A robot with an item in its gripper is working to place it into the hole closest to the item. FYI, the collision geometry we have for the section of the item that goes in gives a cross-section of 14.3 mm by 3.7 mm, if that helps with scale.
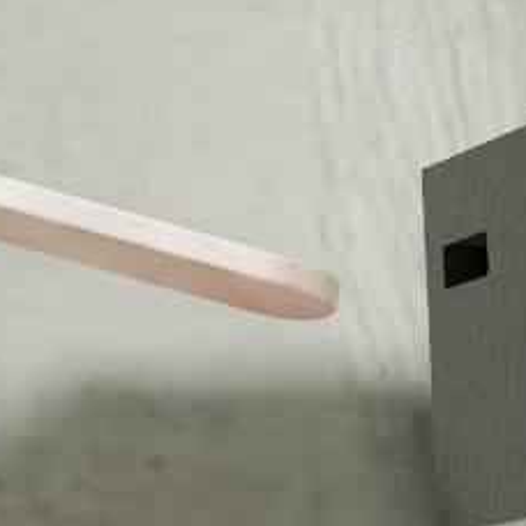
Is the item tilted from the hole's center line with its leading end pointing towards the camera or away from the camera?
away
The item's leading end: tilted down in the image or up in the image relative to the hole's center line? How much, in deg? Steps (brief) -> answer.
Leading end at [332, 303]
30 mm back along its center line: [101, 238]
If it were straight, that would be at [89, 305]
The difference has a component of 67.6 px up in the image
At about 8.55 px/mm, that's 67.6 / 8.55 = 7.9 mm
Its tail end leans asin(7.9 / 30) = 15° that way, so its leading end points down in the image
Final answer: down, 15°
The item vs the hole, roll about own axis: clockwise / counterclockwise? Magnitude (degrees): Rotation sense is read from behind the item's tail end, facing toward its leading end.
counterclockwise, 5°
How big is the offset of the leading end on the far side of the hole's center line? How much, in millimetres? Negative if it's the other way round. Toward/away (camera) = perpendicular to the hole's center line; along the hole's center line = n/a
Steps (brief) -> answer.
Leading end at [332, 303], hole at [465, 260]
Gap along the axis ≈ 16.9 mm
Pushed straight in, it lands at [466, 301]
Its miss has a component of 0.7 px towards the camera
Scale that way ≈ 2.8 px/mm
Offset = 0.7 / 2.8 = 0.2 mm
Final answer: -0.2
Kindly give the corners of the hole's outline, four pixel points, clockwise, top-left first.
[442, 246], [486, 230], [488, 274], [444, 290]
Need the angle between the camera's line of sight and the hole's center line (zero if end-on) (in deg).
70°
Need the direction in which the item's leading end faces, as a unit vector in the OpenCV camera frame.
[0.89, 0.25, 0.38]
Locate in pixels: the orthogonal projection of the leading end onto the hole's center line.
[331, 261]
